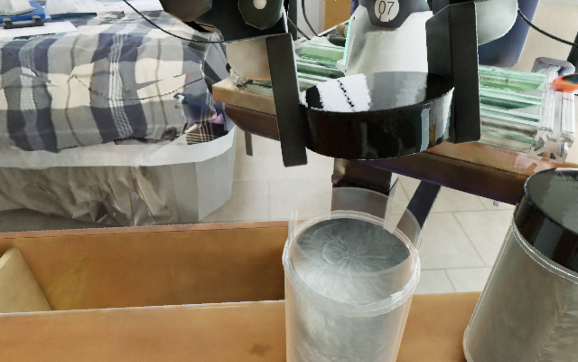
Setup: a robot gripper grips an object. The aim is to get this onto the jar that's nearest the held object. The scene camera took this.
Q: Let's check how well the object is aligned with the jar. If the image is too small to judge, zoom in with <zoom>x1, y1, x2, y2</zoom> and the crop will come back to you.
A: <zoom>130, 32, 460, 362</zoom>
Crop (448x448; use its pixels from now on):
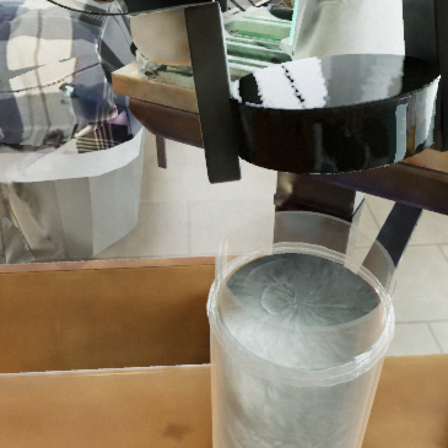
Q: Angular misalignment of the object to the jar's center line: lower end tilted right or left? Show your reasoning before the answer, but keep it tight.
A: Lower end at (331, 133)
10 mm back along its center line: (329, 89)
If it were straight, that would be at (336, 90)
The difference has a component of 7.8 px left
At about 4.81 px/mm, that's 7.8 / 4.81 = 1.6 mm
Its back end leans asin(1.6 / 10) = 9° that way, so its lower end points right
So: right
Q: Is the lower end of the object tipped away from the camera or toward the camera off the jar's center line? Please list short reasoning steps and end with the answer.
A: If it were straight, the object would be seen about 63° from end-on
It's seen about 70° from end-on
Its back end leans 70 - 63 = 7° away from the camera, so its lower end points toward the camera
So: toward
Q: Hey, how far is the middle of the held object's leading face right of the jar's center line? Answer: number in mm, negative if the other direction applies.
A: 2.6
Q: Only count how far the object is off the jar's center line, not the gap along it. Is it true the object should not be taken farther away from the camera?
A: Yes
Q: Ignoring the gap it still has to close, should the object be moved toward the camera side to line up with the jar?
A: Yes
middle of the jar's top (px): (303, 262)
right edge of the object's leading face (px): (438, 126)
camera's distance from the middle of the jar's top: 11.9 cm
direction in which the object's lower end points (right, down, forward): [0.15, 0.89, 0.44]
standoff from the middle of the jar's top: 24.2 mm
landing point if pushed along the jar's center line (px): (320, 220)
